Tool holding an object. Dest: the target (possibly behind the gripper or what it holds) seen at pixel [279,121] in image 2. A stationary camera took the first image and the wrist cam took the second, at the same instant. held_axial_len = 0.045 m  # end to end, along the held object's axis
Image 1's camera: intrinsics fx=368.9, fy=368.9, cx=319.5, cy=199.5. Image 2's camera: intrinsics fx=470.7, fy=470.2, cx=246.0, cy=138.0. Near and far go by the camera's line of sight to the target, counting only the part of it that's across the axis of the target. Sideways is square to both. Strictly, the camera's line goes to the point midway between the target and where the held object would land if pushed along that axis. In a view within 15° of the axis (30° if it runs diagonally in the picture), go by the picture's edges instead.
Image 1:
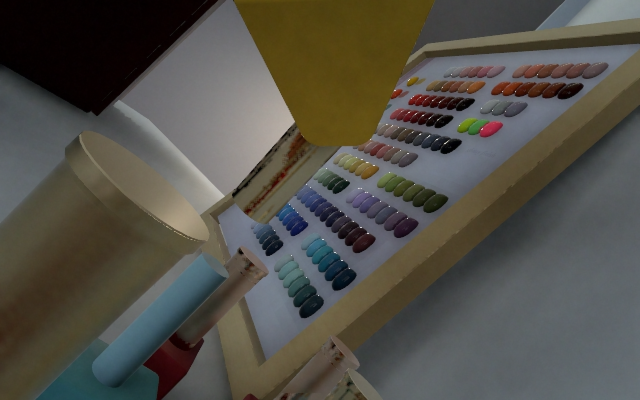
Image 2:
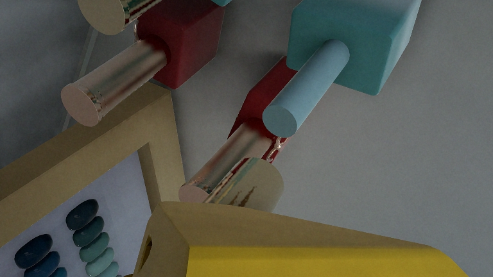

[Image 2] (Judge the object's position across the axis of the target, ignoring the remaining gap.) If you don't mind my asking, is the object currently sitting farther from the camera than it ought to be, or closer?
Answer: farther
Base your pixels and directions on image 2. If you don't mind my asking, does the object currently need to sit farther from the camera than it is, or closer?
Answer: closer
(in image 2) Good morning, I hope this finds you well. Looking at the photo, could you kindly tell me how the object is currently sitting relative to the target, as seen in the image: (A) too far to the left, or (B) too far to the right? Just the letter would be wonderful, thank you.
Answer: B
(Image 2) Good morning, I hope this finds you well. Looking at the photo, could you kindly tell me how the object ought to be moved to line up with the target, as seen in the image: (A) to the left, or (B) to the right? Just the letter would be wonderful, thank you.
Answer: A
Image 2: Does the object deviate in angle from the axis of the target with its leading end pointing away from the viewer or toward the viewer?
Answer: Away
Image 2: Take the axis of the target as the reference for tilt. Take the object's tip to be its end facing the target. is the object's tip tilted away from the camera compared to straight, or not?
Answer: yes
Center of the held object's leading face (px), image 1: (250, 207)
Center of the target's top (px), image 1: (215, 264)
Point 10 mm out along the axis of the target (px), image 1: (243, 237)
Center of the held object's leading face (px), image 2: (257, 182)
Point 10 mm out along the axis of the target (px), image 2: (260, 145)
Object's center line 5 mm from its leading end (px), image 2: (249, 193)
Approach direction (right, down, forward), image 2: [0.48, -0.56, 0.68]
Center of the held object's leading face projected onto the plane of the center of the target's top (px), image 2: (288, 140)
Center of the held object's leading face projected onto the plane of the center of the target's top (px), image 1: (206, 251)
